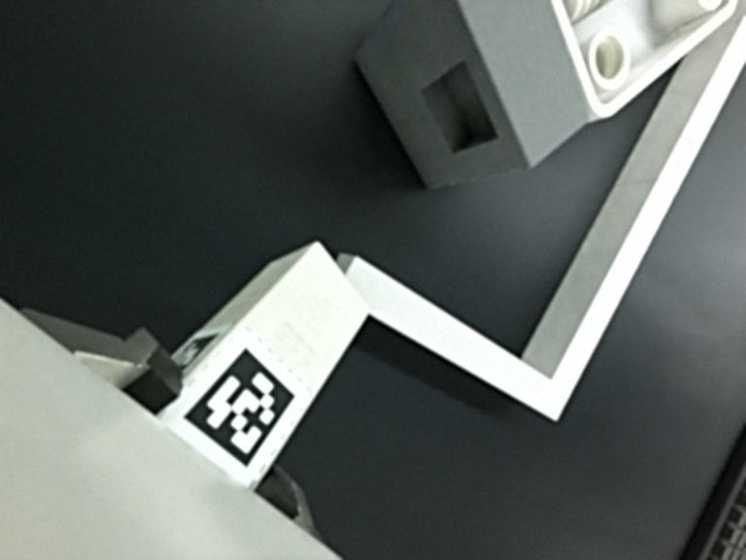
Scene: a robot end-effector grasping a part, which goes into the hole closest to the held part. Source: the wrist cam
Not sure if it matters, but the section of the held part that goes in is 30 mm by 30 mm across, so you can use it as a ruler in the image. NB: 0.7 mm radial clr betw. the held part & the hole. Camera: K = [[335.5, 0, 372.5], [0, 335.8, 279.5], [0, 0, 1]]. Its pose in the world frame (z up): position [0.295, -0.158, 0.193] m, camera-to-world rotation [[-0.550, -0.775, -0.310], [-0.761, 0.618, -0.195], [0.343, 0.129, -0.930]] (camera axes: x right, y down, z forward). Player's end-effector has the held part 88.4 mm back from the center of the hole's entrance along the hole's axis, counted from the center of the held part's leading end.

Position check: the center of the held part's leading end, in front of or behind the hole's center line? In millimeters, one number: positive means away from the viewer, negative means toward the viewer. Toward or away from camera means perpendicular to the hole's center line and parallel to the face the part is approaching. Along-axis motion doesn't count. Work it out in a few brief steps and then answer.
Leading end at (319, 284), hole at (457, 112)
Gap along the axis ≈ 88.4 mm
Pushed straight in, it lands at (488, 152)
Its miss has a component of 5.5 px toward the viewer
Scale that way ≈ 1.65 px/mm
Offset = 5.5 / 1.65 = 3.3 mm
Final answer: -3.3
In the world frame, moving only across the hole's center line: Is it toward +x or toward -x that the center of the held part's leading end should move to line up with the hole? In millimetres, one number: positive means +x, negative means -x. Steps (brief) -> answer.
Move toward the bottom of the picture ≈ -20.6 mm, along [-0.99, 0.00, 0.15]
Move away from the viewer ≈ 3.3 mm, along [-0.15, 0.00, -0.99]
x: -20.6 × -0.99 + 3.3 × -0.15 = 19.9 mm
Final answer: 19.9
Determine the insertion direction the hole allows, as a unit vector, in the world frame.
[0.00, -1.00, 0.00]
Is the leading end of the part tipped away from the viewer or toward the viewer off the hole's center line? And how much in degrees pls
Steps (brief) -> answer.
If it were straight, the part would be seen about 86° from end-on
It's seen about 56° from end-on
Its tail end leans 86 - 56 = 30° toward the viewer, so its leading end points away from the viewer
Final answer: 30 degrees away
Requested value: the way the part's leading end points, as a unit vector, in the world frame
[0.05, -0.85, -0.53]
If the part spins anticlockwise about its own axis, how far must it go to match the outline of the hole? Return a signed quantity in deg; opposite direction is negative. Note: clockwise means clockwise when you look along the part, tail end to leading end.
1
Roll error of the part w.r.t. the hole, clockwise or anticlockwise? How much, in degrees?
1 degree clockwise
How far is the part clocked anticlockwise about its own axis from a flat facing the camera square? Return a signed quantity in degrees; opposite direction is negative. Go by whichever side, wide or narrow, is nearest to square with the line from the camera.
-19
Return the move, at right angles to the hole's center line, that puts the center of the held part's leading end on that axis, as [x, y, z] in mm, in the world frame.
[19.9, 0.0, -6.4]
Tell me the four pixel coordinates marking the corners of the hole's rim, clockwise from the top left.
(419, 90), (462, 57), (499, 138), (452, 154)
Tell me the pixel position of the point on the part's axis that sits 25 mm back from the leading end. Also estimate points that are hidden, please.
(276, 335)
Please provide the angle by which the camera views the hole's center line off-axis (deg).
53
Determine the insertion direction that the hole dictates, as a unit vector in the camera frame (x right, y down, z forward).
[0.76, -0.62, 0.19]
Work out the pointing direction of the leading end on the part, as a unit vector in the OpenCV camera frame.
[0.44, -0.63, 0.64]
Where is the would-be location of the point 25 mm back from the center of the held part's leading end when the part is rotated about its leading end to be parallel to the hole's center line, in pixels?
(262, 329)
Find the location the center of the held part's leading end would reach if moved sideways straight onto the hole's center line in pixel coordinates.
(283, 240)
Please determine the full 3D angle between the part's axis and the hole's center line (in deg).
32
